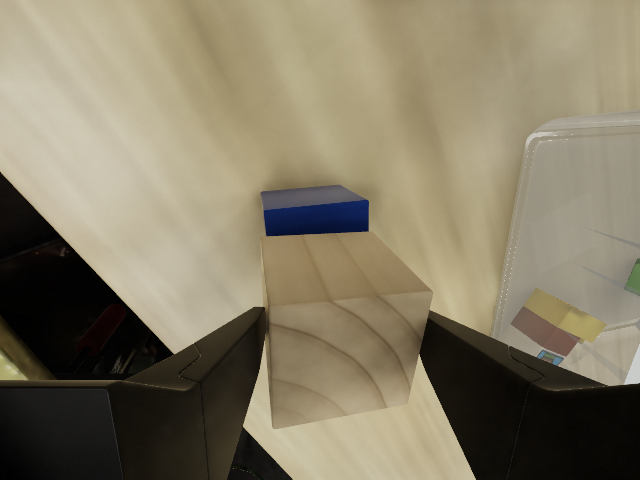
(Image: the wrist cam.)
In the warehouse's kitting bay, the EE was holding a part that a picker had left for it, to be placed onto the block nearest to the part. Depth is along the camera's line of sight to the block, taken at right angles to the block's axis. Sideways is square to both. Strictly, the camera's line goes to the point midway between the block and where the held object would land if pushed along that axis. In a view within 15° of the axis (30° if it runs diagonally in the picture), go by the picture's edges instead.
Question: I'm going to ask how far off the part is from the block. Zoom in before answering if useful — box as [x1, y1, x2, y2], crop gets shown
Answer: [140, 120, 430, 410]
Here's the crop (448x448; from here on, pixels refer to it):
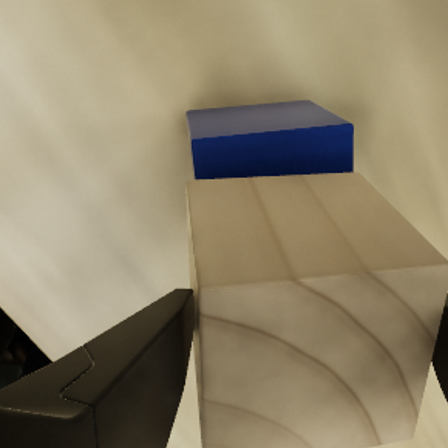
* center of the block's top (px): (279, 209)
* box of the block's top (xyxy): [189, 122, 355, 290]
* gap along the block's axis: 10 mm
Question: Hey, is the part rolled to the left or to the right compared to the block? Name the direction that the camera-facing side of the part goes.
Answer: right
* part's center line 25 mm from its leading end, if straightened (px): (292, 295)
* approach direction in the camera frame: [-0.21, -0.32, 0.92]
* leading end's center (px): (273, 251)
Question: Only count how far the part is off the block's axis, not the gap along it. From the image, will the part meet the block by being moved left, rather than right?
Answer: No
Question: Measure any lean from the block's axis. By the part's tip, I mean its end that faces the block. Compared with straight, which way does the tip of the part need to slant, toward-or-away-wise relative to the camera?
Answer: Away from the camera
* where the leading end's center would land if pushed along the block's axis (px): (266, 236)
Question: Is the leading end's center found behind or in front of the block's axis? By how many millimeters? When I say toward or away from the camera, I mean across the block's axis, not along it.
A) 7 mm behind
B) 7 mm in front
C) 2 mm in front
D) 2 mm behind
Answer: A
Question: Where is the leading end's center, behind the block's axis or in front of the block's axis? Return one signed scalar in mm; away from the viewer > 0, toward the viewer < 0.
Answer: 7
